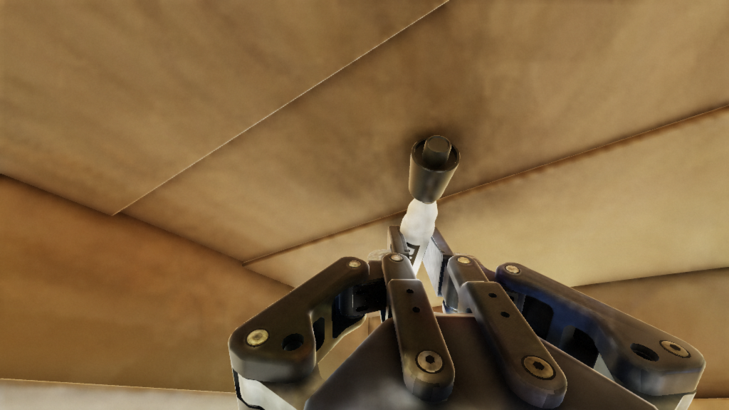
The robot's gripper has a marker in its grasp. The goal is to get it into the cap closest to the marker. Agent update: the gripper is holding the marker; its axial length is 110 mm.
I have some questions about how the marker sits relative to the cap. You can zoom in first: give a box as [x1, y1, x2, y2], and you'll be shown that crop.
[380, 160, 500, 280]
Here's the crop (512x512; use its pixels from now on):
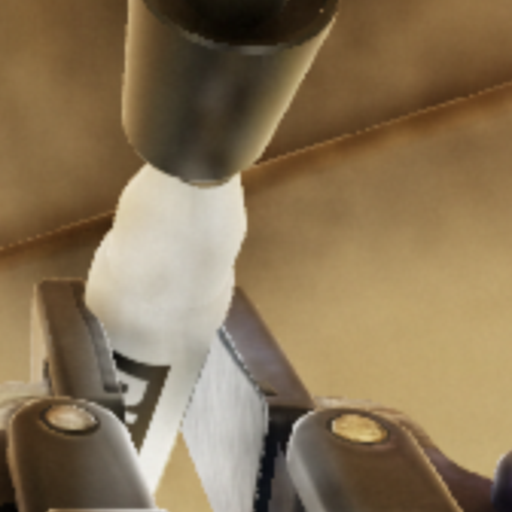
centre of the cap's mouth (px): x=194, y=123
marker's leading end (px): x=200, y=158
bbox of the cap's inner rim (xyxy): [124, 70, 264, 179]
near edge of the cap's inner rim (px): x=178, y=176
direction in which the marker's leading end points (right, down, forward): [0.04, -0.62, -0.78]
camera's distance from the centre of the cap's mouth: 13.4 cm
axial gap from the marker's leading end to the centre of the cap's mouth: 3.5 mm
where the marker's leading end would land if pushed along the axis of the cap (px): x=206, y=139

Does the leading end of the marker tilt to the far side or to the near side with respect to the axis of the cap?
far side

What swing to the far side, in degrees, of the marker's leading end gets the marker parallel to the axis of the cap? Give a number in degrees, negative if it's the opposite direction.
-4

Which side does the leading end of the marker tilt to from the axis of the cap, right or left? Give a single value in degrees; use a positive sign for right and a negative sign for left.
+1

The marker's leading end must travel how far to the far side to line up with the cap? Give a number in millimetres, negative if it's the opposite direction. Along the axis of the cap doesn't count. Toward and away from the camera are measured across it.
+1.7

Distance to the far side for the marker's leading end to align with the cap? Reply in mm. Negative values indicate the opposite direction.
+1.7
